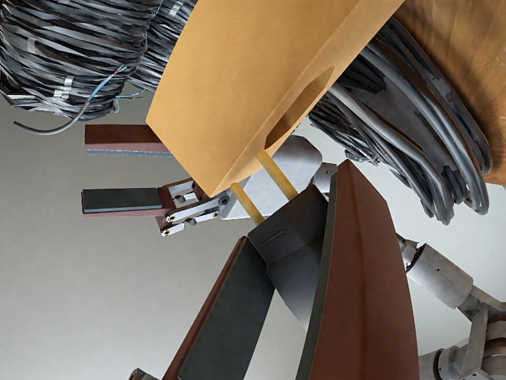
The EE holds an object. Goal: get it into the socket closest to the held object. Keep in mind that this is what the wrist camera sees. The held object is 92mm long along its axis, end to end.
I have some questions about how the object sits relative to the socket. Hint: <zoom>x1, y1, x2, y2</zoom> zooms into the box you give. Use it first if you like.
<zoom>50, 30, 350, 330</zoom>
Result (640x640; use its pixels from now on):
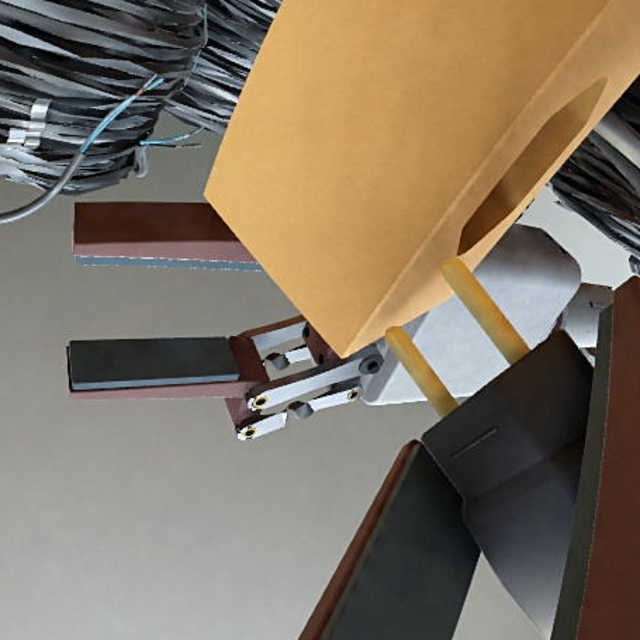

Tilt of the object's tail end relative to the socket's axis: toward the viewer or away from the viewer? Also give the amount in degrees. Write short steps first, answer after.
If it were straight, the object would be seen about 78° from end-on
It's seen about 76° from end-on
Its tail end leans 78 - 76 = 2° toward the viewer, so its leading end points away from the viewer
=> 2 degrees toward

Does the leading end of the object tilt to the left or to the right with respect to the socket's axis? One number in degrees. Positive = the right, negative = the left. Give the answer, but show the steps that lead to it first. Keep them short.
Leading end at x=415, y=297
30 mm back along its center line: x=527, y=448
If it were straight, that would be at x=543, y=433
The difference has a component of 19.6 px to the left
At about 6.25 px/mm, that's 19.6 / 6.25 = 3.1 mm
Its tail end leans asin(3.1 / 30) = 6° that way, so its leading end points to the right
=> +6
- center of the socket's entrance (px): x=528, y=171
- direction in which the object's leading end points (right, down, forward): [-0.59, -0.79, 0.16]
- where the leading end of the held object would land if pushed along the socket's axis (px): x=406, y=287
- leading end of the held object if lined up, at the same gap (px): x=538, y=180
